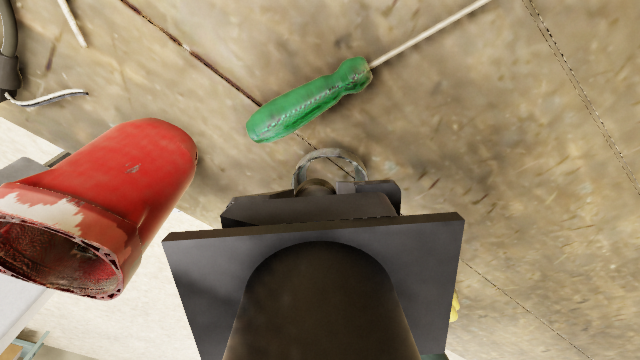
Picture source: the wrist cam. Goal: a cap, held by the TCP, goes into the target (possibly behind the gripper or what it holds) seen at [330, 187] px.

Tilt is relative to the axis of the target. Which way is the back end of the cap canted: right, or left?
It's canted right.
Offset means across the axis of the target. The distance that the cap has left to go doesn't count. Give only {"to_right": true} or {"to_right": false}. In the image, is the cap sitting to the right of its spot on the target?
{"to_right": false}
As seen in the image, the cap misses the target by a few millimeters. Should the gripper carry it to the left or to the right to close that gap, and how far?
To the right, 10.5 mm
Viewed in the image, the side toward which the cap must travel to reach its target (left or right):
Right
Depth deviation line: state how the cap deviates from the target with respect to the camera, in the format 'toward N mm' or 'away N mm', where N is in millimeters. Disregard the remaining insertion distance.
toward 4.2 mm
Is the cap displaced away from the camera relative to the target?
No
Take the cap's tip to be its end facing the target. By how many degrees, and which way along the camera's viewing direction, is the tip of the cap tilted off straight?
18° away from the camera
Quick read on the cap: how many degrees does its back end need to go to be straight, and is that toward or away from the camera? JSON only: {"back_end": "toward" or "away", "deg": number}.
{"back_end": "away", "deg": 18}
